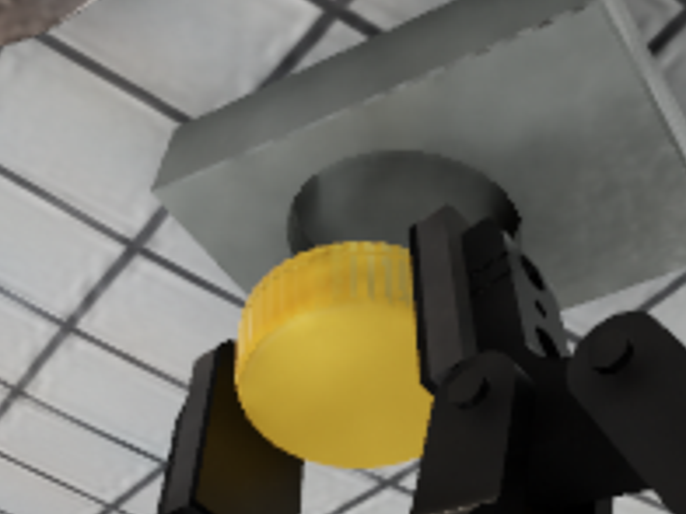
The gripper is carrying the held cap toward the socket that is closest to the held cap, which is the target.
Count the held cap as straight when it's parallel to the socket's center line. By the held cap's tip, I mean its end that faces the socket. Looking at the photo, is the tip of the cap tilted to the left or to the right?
To the left.
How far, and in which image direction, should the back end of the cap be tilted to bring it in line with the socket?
6° to the left
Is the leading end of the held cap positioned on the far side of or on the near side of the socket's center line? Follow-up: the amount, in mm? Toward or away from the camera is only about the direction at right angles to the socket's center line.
4.2 mm to the far side
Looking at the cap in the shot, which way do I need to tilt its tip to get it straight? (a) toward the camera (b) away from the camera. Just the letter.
a
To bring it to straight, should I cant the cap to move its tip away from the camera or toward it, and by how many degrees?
Tip toward the camera, 9°
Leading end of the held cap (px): [359, 335]
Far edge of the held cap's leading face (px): [352, 417]
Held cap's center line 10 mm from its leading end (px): [360, 378]
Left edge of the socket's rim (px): [286, 226]
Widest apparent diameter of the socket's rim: 237 px
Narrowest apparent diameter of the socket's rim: 167 px
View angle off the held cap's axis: 42°
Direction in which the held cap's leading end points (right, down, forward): [0.02, -0.44, 0.90]
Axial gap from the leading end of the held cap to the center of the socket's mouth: 19.1 mm
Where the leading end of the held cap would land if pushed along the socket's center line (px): [371, 253]
